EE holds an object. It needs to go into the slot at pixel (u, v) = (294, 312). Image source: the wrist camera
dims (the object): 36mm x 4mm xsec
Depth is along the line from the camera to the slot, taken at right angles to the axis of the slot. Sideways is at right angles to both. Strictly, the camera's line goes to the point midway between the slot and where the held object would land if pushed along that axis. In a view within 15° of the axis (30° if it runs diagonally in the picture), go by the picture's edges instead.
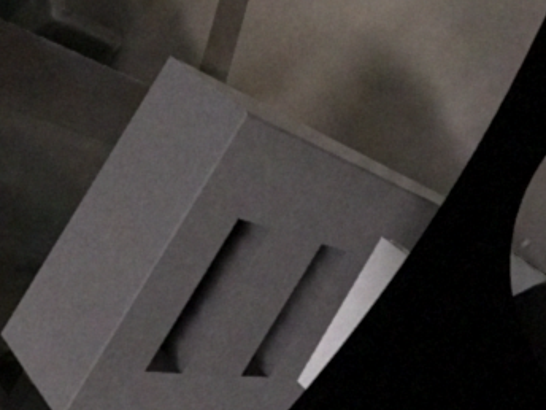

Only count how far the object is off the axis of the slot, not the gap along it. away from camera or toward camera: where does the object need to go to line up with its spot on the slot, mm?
away from camera, 27.8 mm
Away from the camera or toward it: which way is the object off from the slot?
toward
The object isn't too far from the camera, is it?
No, it isn't.
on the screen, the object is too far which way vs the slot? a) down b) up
b
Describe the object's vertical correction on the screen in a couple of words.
Move it down
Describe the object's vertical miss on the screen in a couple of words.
Too far up
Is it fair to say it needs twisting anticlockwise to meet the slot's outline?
No
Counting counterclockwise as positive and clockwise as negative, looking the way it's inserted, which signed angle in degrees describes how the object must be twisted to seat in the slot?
-2°
